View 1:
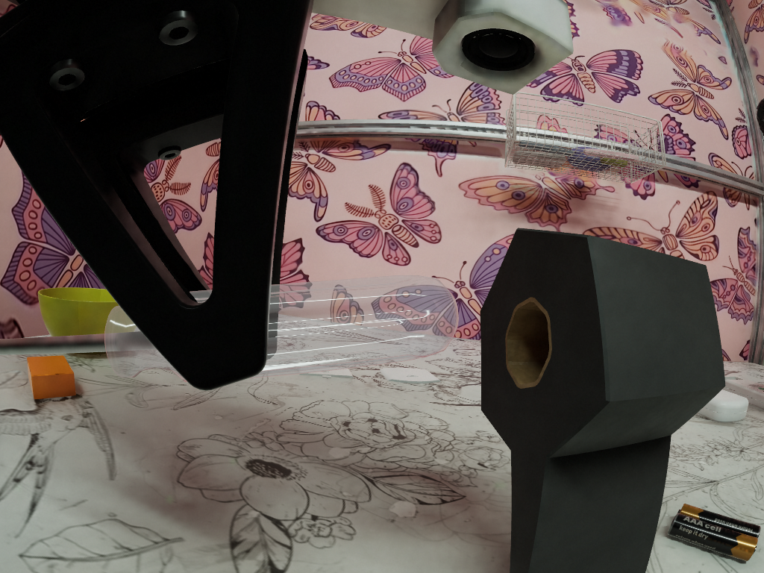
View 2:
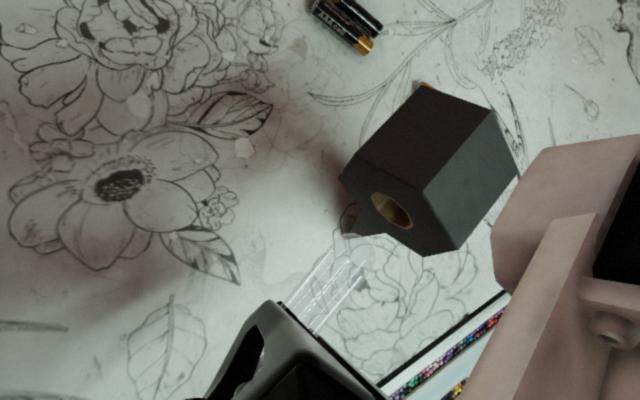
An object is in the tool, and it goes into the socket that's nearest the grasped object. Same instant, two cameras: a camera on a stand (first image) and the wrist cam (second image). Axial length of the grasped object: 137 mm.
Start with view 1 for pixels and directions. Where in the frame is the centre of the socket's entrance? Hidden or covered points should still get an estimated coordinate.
(526, 343)

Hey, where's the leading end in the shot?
(452, 312)

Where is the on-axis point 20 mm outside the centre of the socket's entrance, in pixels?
(447, 339)

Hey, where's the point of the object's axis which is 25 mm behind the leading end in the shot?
(341, 324)

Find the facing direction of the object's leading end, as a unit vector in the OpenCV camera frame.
[0.97, -0.08, 0.24]

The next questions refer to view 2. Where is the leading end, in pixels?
(366, 239)

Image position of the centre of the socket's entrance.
(391, 211)

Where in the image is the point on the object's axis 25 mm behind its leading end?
(324, 289)

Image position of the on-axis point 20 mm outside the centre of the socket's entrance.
(360, 245)

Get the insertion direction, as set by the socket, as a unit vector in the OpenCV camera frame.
[0.67, -0.69, 0.28]

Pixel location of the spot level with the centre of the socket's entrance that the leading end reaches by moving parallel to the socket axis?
(395, 206)

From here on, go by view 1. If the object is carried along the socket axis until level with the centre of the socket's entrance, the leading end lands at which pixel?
(523, 318)

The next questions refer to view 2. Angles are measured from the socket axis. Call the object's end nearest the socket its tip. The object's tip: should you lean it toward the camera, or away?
away

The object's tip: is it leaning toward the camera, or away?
toward

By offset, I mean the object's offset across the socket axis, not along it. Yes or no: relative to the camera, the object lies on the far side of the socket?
No

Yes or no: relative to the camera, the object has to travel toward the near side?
No
